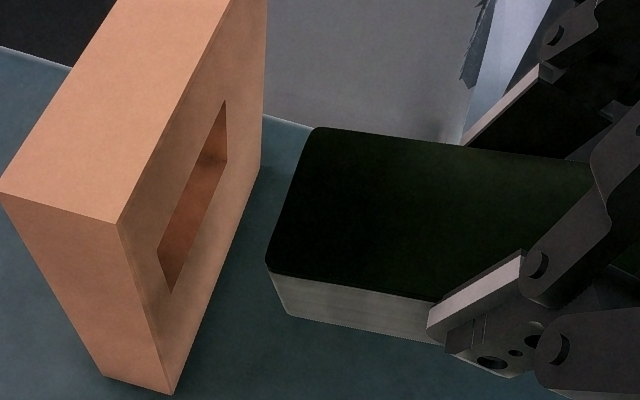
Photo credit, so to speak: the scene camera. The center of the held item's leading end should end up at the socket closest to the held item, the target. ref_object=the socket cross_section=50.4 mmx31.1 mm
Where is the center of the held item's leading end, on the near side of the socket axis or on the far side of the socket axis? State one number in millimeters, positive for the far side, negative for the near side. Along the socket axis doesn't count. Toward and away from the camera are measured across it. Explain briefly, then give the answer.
Leading end at (293, 219), socket at (197, 199)
Gap along the axis ≈ 27.3 mm
Pushed straight in, it lands at (201, 194)
Its miss has a component of 2.7 px to the far side
Scale that way ≈ 0.82 px/mm
Offset = 2.7 / 0.82 = 3.3 mm
Answer: +3.3

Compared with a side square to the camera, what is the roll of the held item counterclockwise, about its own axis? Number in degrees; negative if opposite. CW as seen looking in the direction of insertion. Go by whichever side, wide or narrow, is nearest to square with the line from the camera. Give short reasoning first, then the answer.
Across its leading end, its midline runs from (268, 290) to (315, 158)
Square to the camera, that would run from (279, 301) to (307, 138)
So it's rolled about 34° clockwise
Answer: -34

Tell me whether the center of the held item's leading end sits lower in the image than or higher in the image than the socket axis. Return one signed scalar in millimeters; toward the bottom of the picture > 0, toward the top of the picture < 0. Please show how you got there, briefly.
Leading end at (293, 219), socket at (197, 199)
Gap along the axis ≈ 27.3 mm
Pushed straight in, it lands at (201, 194)
Its miss has a component of 5.8 px toward the top of the picture
Scale that way ≈ 3.55 px/mm
Offset = 5.8 / 3.55 = 1.6 mm
Answer: -1.6

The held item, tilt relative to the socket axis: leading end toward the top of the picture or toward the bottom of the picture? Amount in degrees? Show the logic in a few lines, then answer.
Leading end at (293, 219)
50 mm back along its center line: (473, 250)
If it were straight, that would be at (466, 267)
The difference has a component of 18.2 px toward the top of the picture
At about 3.68 px/mm, that's 18.2 / 3.68 = 4.9 mm
Its tail end leans asin(4.9 / 50) = 6° that way, so its leading end points toward the bottom of the picture
Answer: 6° down

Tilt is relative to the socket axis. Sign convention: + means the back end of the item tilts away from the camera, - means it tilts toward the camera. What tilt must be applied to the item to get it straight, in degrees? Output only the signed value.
+10

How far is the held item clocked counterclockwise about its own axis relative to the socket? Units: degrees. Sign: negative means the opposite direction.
-3

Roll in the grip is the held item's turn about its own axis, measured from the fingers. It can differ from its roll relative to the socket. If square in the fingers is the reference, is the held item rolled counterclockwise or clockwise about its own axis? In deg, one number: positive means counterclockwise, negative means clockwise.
-2
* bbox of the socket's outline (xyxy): [156, 97, 227, 301]
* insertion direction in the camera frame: [-0.96, -0.27, 0.05]
